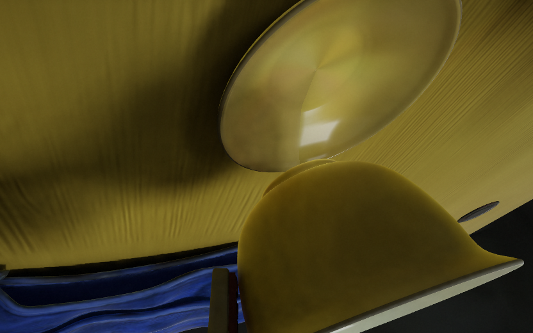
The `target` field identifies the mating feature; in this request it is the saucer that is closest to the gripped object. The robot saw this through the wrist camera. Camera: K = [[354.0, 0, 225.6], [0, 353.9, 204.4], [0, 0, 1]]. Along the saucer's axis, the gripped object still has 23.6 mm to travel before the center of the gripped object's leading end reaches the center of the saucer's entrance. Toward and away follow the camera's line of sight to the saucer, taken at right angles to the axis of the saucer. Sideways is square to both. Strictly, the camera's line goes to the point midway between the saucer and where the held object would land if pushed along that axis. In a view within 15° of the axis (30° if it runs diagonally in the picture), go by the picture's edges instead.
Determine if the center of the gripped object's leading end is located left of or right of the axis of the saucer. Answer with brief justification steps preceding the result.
Leading end at (300, 185), saucer at (335, 98)
Gap along the axis ≈ 23.6 mm
Pushed straight in, it lands at (277, 139)
Its miss has a component of 70.3 px left
Scale that way ≈ 2.58 px/mm
Offset = 70.3 / 2.58 = 27.2 mm
Answer: left

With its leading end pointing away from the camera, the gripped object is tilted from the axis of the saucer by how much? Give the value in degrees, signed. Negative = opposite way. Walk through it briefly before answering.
If it were straight, the gripped object would be seen about 66° from end-on
It's seen about 65° from end-on
Its tail end leans 66 - 65 = 1° toward the camera, so its leading end points away from the camera
Answer: 1

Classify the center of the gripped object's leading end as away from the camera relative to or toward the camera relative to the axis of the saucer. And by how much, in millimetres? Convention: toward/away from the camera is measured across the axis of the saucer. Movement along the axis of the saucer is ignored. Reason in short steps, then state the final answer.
Leading end at (300, 185), saucer at (335, 98)
Gap along the axis ≈ 23.6 mm
Pushed straight in, it lands at (277, 139)
Its miss has a component of 5.5 px away from the camera
Scale that way ≈ 1.33 px/mm
Offset = 5.5 / 1.33 = 4.1 mm
Answer: 4.1 mm away
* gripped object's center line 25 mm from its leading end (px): (328, 241)
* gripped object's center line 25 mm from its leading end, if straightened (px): (328, 241)
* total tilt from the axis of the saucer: 1°
